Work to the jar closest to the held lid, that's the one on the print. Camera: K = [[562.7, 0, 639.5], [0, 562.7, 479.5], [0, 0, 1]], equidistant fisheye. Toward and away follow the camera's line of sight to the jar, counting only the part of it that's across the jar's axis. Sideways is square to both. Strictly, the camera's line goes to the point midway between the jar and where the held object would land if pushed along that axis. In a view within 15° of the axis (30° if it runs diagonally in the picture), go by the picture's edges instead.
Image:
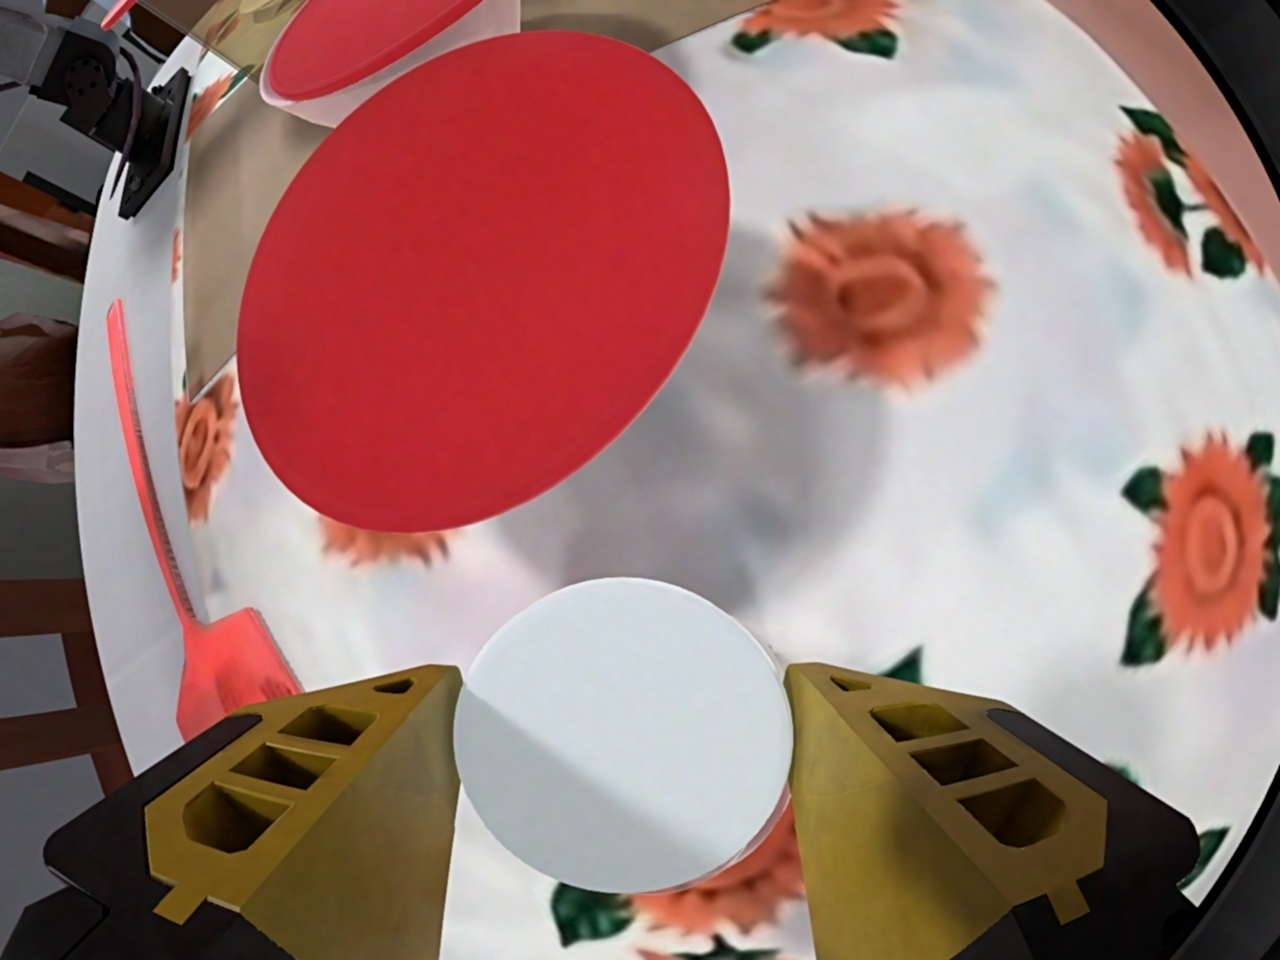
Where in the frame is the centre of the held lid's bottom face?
(623, 733)
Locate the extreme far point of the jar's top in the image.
(568, 873)
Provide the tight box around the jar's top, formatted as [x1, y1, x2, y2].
[511, 672, 761, 897]
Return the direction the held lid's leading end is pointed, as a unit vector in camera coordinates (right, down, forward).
[-0.03, 0.14, 0.99]
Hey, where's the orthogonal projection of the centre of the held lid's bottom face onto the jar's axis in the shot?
(619, 811)
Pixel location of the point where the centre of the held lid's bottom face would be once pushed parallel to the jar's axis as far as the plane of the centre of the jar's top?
(634, 720)
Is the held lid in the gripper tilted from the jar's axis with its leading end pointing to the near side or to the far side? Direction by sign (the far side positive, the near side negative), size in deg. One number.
9.1
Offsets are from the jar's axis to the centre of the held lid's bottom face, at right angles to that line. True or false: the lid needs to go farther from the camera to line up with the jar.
True
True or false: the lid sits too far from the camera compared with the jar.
False
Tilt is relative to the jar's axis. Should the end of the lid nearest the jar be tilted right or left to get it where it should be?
right
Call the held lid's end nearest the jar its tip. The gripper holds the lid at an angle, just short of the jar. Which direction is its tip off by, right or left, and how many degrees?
Left, 12.0 degrees
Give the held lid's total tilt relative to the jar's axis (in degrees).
15.0°
